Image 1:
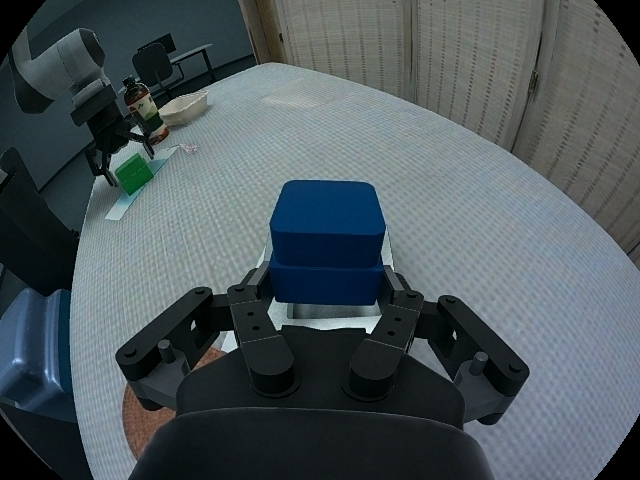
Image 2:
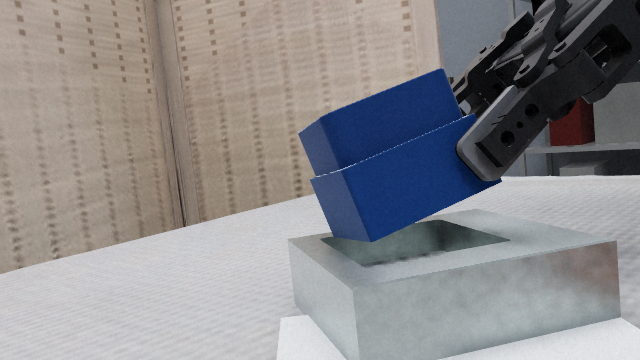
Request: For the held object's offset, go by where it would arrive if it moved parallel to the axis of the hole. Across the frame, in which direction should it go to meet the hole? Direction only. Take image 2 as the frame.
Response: left
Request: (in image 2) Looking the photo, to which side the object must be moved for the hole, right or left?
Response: Left
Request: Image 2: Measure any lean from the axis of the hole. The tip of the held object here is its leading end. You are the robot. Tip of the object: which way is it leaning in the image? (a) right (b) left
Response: a
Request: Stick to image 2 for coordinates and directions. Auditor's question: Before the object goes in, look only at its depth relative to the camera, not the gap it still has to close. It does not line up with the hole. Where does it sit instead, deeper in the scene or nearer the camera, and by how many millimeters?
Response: Nearer the camera, 3 mm
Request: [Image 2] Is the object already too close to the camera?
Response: Yes
